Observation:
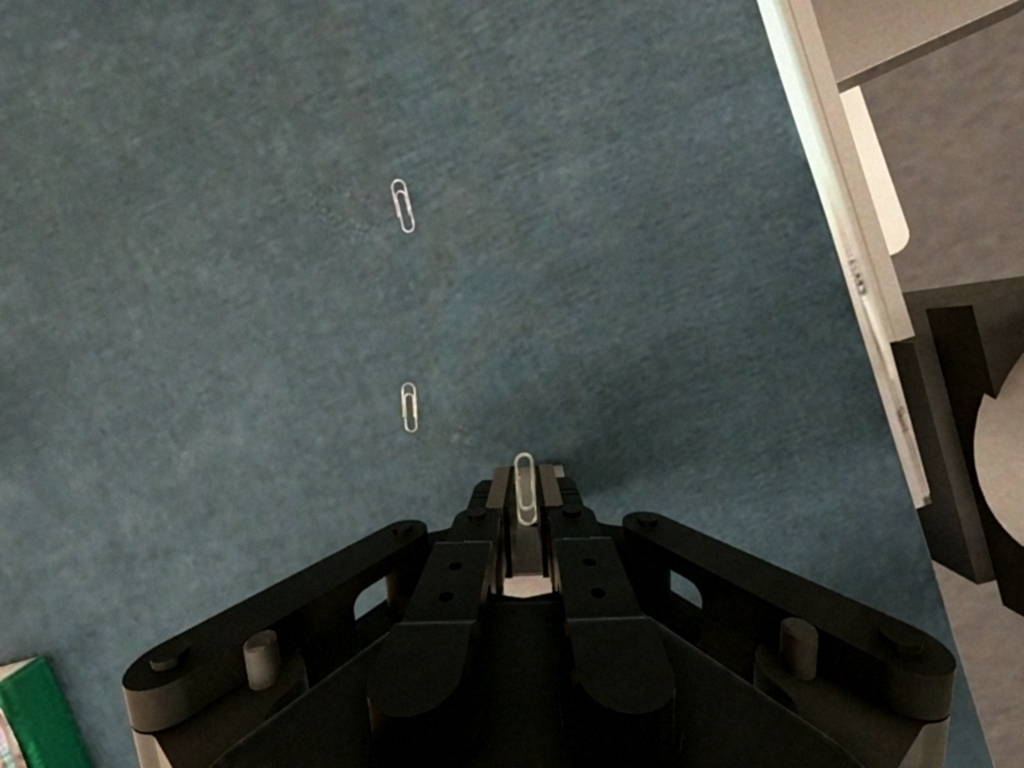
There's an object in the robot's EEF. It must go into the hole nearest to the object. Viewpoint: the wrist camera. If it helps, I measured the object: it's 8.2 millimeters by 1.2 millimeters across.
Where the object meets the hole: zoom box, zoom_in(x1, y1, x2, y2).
zoom_in(480, 450, 580, 550)
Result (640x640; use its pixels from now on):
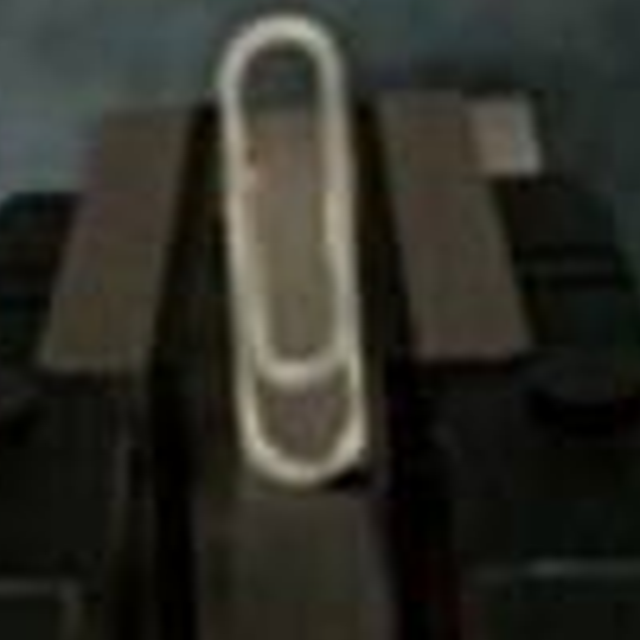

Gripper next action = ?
Tilt the object's back end 5° further from the camera, pivoting on its leading end. Roll it 17° clockwise, as seen from its back end. Move the object 6.1 mm to the right and 2.3 mm further from the camera. Then guide it straight in.

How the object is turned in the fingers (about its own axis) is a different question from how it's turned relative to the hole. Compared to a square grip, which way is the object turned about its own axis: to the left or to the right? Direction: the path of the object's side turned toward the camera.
Right

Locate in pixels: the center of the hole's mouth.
(411, 477)

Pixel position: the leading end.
(308, 478)

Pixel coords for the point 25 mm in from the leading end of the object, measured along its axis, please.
(288, 77)

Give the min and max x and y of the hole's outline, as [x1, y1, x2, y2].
[326, 461, 497, 492]

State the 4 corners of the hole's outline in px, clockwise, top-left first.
(327, 470), (494, 461), (497, 484), (326, 492)

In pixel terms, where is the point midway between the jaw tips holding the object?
(294, 311)

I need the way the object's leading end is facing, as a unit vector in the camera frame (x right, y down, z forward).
[0.05, 0.98, 0.17]

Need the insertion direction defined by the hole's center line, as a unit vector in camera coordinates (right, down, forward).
[0.08, 0.99, 0.09]

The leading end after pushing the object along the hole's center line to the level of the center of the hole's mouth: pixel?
(310, 500)

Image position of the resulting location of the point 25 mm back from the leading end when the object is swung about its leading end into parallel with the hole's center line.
(275, 67)
